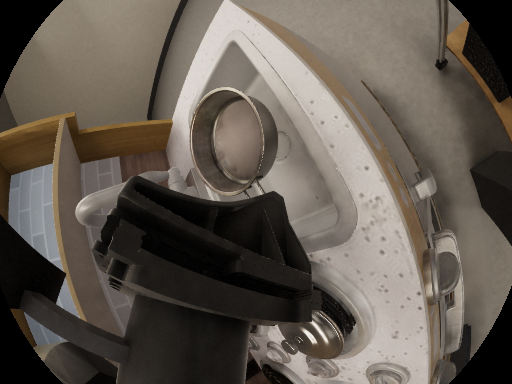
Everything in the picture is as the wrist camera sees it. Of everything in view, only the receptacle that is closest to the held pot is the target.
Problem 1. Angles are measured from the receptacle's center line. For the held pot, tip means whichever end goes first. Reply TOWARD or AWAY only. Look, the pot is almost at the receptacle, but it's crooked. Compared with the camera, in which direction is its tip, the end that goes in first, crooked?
AWAY

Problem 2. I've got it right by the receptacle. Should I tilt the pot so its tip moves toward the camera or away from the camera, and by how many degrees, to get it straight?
Tip toward the camera, 10°

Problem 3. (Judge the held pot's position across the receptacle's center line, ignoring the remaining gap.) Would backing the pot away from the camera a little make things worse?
No

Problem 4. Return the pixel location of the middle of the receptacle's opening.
x=234, y=147

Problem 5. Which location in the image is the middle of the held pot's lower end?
x=241, y=140

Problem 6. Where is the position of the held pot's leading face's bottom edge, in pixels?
x=244, y=182

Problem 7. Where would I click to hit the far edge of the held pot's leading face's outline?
x=214, y=142

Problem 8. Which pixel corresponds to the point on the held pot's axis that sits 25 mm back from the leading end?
x=222, y=141

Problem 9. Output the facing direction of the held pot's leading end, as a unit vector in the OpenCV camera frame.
[0.62, -0.24, 0.75]

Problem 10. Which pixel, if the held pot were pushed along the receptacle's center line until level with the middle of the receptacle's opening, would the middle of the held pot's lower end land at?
x=248, y=140
